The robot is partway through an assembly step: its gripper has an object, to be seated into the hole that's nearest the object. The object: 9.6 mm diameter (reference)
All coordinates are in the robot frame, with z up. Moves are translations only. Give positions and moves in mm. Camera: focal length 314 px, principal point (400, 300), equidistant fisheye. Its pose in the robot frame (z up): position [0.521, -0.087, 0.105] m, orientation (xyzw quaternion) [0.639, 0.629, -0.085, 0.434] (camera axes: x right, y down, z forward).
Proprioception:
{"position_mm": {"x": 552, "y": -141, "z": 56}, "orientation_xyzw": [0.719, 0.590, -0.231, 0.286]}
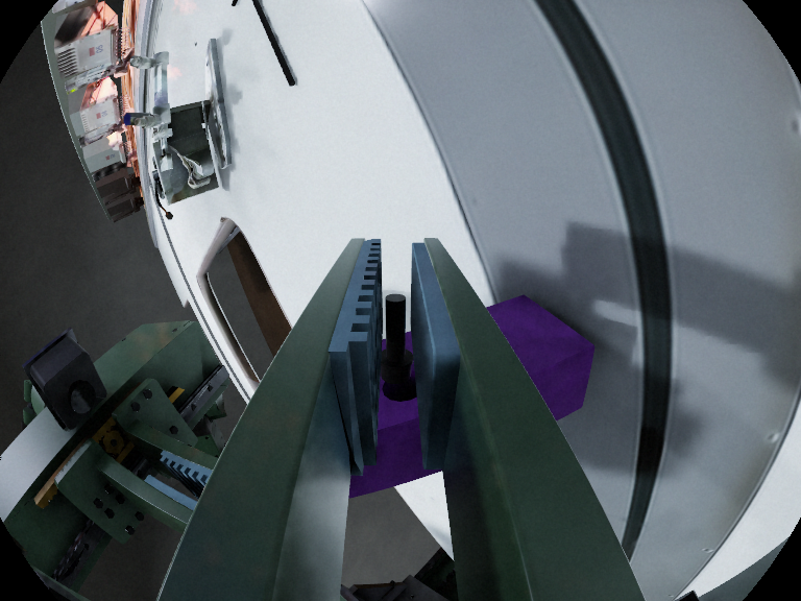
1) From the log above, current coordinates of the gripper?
{"x": 552, "y": -141, "z": 56}

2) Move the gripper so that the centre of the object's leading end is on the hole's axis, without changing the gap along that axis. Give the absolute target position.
{"x": 552, "y": -140, "z": 55}
